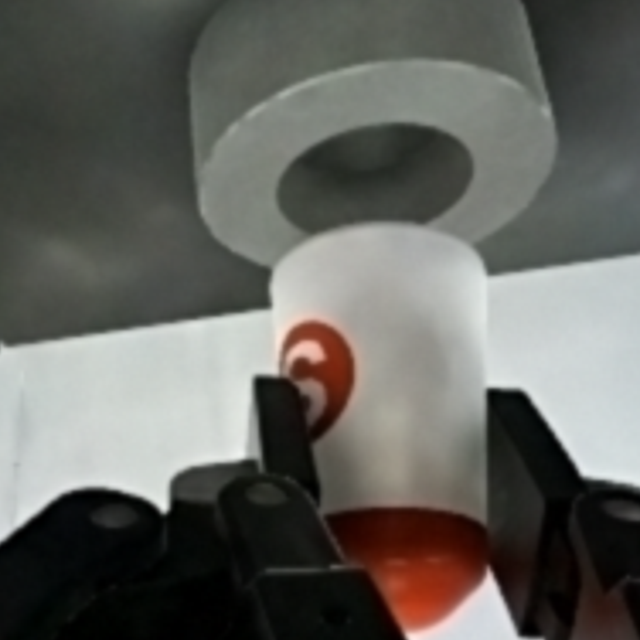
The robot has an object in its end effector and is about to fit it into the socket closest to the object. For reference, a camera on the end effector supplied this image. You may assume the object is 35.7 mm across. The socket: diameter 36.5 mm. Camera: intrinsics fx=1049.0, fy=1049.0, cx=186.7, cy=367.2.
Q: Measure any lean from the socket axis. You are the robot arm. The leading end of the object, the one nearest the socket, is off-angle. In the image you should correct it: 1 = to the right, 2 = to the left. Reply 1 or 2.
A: 2

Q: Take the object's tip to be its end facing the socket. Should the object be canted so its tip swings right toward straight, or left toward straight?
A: Left

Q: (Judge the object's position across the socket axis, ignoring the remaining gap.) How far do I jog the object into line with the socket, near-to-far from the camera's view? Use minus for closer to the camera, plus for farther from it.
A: +8.7 mm

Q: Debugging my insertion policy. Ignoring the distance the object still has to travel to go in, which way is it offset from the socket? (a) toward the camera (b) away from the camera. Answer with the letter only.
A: a

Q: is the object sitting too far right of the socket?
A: no

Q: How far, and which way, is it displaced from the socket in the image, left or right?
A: 2.1 mm left

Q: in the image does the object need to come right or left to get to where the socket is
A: right
